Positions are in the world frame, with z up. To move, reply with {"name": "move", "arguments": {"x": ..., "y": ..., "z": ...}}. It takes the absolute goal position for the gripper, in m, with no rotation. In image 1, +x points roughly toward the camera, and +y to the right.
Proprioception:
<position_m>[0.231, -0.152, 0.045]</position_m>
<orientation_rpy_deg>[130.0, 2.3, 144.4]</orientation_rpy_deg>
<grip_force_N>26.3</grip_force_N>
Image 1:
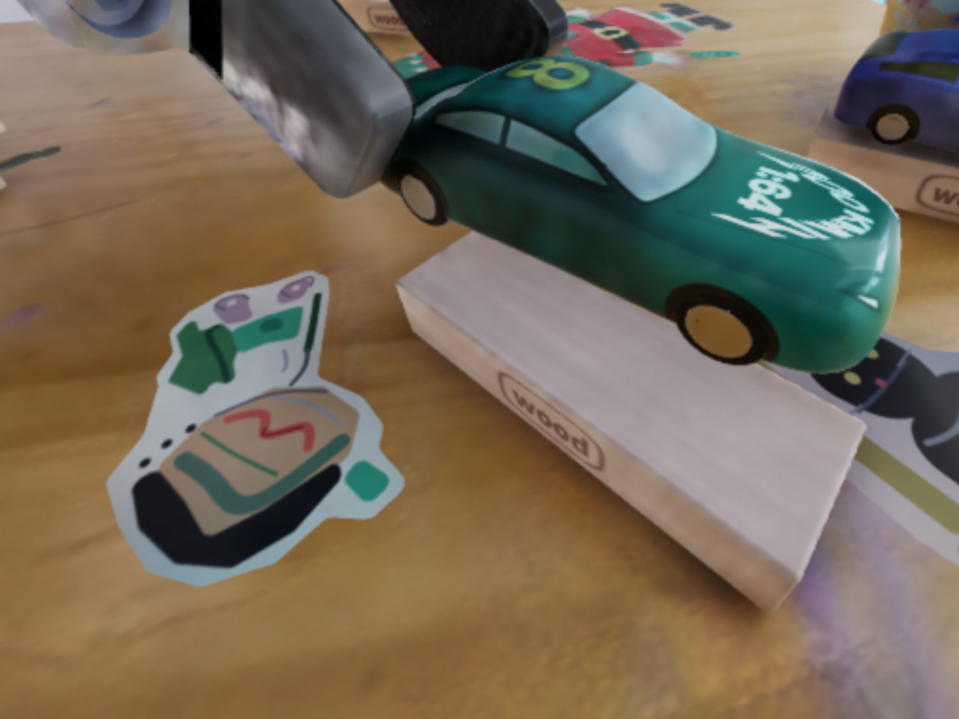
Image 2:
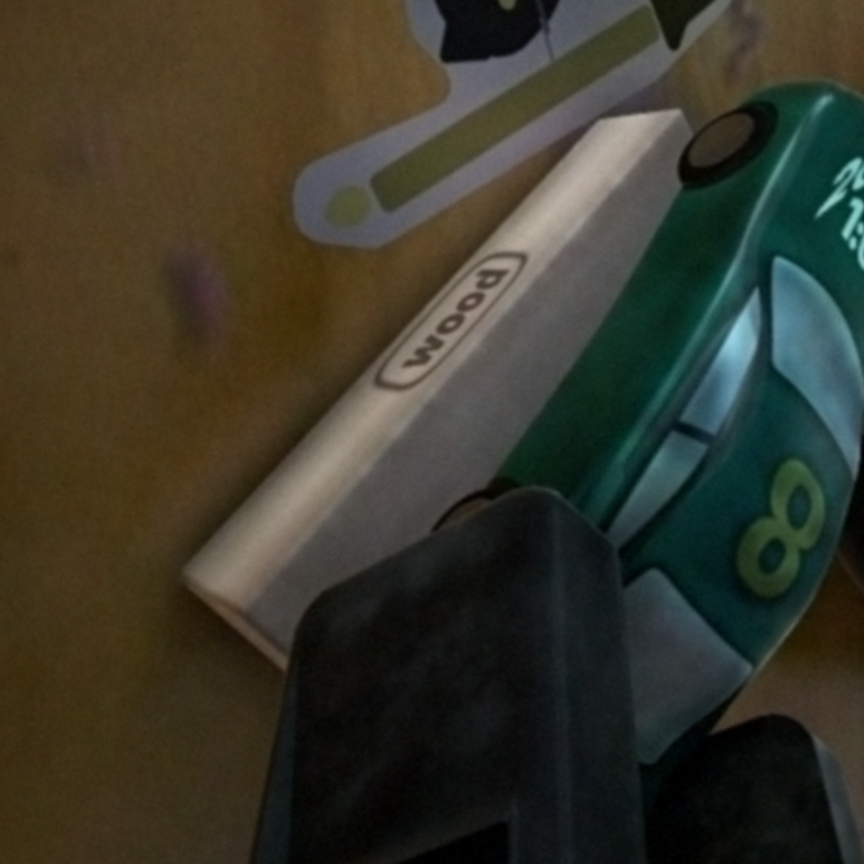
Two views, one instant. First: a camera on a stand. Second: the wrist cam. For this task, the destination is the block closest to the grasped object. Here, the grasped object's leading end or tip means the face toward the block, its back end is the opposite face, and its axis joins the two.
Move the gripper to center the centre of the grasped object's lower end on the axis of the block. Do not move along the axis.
{"name": "move", "arguments": {"x": 0.237, "y": -0.152, "z": 0.045}}
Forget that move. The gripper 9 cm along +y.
{"name": "move", "arguments": {"x": 0.231, "y": -0.062, "z": 0.045}}
